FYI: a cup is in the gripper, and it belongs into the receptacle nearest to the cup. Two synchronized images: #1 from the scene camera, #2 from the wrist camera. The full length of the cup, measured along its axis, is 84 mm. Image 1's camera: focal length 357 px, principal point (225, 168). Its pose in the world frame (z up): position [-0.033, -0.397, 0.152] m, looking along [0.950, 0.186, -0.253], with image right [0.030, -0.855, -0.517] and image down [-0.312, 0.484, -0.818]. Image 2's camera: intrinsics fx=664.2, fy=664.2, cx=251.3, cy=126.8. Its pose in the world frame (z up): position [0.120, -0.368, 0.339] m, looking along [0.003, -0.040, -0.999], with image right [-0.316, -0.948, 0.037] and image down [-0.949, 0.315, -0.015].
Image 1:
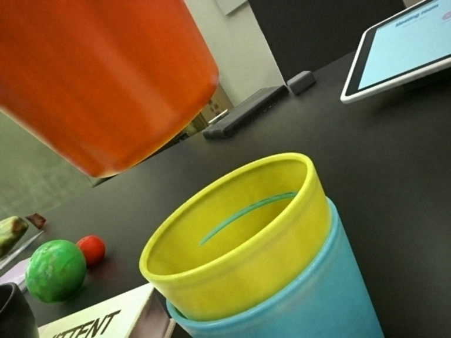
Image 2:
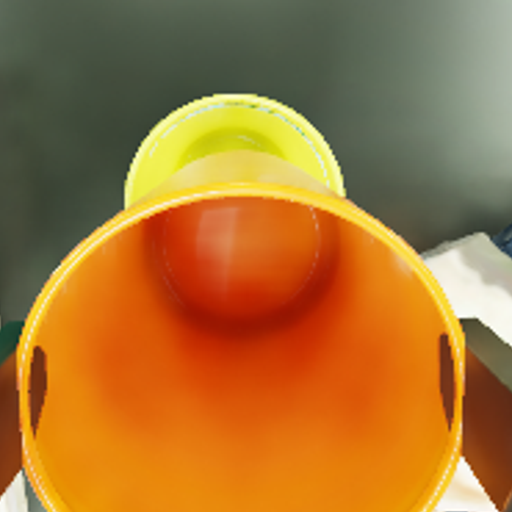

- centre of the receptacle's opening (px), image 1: (222, 207)
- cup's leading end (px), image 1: (160, 128)
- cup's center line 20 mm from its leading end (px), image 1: (120, 81)
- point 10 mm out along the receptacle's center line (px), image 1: (208, 186)
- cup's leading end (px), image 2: (240, 242)
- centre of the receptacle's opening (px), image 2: (235, 204)
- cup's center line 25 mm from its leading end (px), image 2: (241, 275)
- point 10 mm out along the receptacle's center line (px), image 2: (235, 207)
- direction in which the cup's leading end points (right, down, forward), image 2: [-0.02, -0.16, 0.99]
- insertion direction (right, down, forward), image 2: [-0.04, 0.01, 1.00]
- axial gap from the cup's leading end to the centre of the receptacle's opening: 39.2 mm
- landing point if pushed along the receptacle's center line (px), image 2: (238, 224)
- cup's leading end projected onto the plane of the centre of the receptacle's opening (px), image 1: (218, 216)

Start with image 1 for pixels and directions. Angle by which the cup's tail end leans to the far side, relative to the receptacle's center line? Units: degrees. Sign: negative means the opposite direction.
-8.0

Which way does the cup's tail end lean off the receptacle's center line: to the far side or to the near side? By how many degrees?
8.0° to the near side

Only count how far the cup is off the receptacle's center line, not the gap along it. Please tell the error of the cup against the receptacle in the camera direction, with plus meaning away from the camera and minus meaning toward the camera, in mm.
-6.6 mm

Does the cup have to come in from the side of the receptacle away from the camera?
No

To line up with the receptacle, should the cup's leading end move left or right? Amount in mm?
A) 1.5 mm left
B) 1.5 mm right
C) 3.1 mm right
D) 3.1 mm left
C
